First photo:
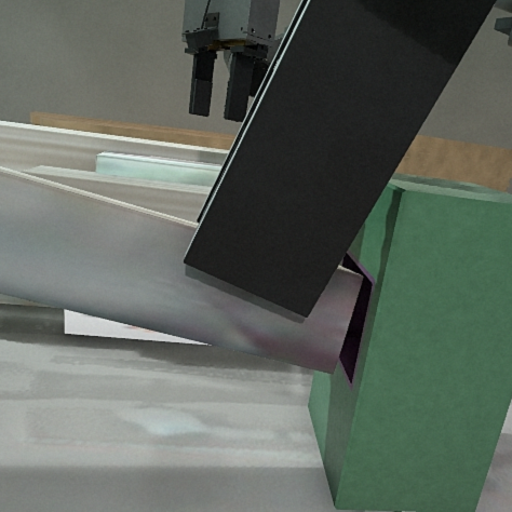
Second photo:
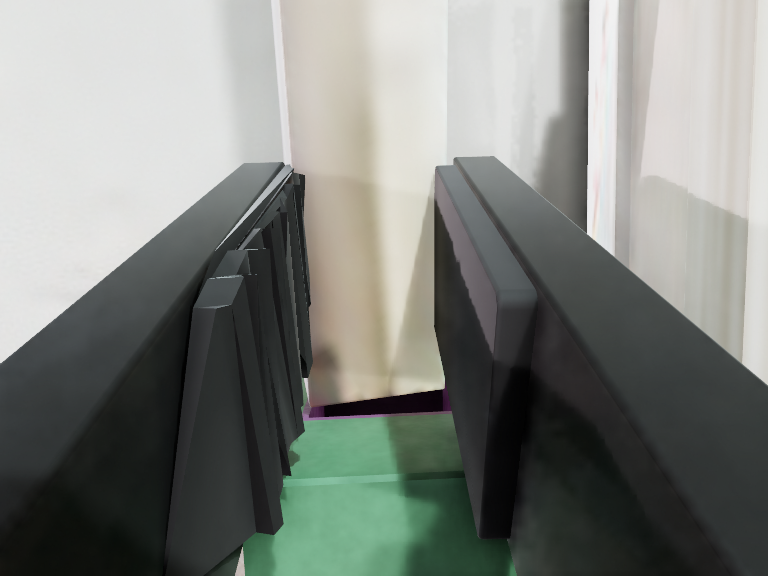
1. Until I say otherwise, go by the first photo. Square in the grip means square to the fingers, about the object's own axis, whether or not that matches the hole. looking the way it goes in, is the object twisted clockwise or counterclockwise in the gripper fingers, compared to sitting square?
counterclockwise

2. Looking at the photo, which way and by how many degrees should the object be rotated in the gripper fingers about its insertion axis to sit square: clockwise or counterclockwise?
clockwise, 13°

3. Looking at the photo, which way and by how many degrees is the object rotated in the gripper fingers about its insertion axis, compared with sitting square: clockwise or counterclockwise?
counterclockwise, 13°

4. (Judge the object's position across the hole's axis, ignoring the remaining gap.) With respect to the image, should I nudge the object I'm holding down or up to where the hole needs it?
up

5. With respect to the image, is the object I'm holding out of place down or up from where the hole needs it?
down

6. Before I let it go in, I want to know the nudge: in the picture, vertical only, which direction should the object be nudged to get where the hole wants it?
Up

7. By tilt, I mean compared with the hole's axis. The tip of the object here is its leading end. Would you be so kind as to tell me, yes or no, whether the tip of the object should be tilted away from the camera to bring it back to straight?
No

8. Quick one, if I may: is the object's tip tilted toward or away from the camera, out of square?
Away

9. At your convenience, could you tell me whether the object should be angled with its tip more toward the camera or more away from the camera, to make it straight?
Toward

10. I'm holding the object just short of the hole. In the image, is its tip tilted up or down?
Down

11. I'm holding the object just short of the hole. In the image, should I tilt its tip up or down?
Up

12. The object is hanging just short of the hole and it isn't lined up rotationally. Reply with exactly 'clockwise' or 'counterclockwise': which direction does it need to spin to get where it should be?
clockwise

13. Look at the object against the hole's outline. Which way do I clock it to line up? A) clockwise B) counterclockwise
A

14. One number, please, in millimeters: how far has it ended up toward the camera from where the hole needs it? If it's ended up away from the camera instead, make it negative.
+3.4 mm

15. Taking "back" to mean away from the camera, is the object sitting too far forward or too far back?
too far forward
